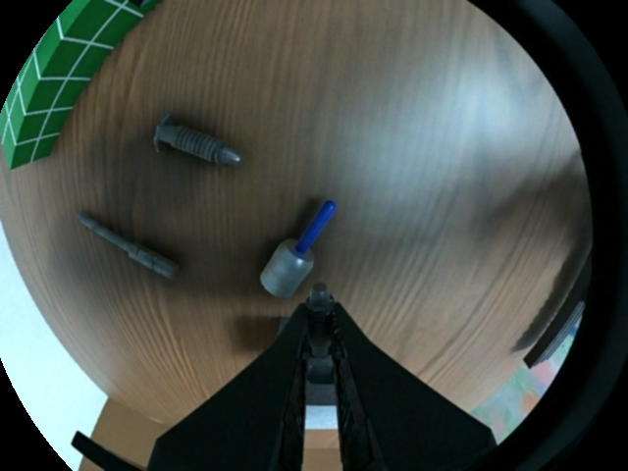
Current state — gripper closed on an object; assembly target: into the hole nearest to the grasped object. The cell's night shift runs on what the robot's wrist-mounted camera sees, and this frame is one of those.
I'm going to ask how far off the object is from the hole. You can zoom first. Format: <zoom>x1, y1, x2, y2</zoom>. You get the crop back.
<zoom>250, 250, 440, 440</zoom>
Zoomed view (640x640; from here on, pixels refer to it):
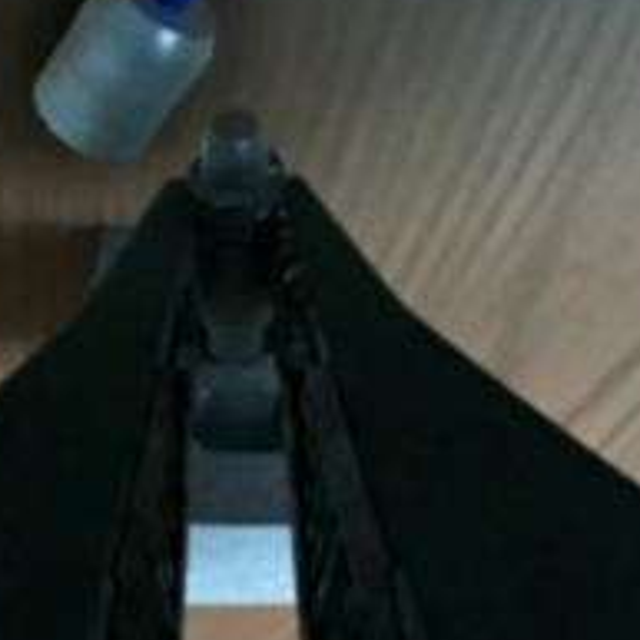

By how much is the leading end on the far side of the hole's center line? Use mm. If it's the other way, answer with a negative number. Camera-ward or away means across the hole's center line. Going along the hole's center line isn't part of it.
2.1

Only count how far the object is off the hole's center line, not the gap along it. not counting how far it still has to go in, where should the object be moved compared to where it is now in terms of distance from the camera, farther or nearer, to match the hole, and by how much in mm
nearer, 2.1 mm

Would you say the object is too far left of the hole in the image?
Yes

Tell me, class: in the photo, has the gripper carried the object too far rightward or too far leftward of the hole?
It has carried it too far leftward.

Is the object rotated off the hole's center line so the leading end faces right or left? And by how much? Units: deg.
right, 3.6°

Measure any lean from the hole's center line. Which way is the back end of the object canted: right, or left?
It's canted left.

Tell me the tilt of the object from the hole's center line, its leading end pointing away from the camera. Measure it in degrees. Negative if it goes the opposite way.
9.0
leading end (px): (234, 336)
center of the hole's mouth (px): (244, 421)
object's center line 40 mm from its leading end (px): (235, 162)
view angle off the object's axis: 27.4°
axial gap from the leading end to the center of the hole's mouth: 20.9 mm
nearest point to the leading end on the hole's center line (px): (258, 351)
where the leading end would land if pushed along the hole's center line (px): (223, 406)
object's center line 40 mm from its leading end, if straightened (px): (266, 126)
